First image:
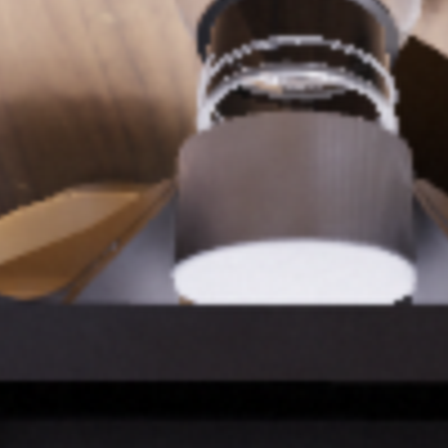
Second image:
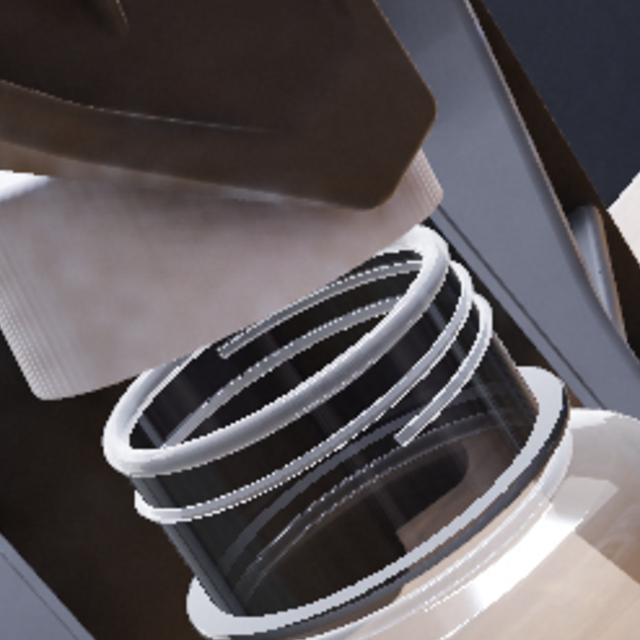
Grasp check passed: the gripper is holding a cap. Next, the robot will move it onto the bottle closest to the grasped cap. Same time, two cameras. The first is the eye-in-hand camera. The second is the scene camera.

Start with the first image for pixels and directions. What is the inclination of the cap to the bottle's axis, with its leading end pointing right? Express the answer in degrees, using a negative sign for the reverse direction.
-1
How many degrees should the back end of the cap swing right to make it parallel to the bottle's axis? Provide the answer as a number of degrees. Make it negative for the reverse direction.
-1
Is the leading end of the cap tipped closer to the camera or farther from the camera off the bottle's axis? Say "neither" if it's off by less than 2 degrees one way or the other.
closer
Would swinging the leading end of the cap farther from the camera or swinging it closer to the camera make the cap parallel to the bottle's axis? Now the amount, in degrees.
farther, 10 degrees
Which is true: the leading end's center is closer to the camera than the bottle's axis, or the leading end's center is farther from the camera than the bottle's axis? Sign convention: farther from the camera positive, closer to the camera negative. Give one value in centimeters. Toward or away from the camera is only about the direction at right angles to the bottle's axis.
0.04
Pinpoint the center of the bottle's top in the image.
(296, 133)
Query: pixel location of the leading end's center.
(300, 156)
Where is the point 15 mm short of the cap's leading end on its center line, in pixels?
(301, 261)
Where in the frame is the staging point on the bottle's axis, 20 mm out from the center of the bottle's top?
(294, 261)
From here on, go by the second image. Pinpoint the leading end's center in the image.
(239, 299)
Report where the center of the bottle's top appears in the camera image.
(267, 337)
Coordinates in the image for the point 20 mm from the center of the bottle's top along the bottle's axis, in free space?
(137, 138)
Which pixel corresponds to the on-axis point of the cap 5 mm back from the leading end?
(212, 245)
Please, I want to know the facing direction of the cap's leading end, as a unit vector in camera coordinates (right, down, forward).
[0.44, 0.88, 0.17]
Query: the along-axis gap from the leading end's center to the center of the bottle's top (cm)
0.38 cm
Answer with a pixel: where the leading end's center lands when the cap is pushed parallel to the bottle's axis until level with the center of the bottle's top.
(263, 336)
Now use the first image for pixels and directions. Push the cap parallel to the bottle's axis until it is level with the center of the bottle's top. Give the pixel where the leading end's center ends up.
(300, 134)
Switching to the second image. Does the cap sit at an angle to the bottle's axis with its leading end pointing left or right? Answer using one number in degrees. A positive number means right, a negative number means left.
-6
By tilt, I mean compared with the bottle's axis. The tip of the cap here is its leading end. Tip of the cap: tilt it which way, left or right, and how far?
6° to the right
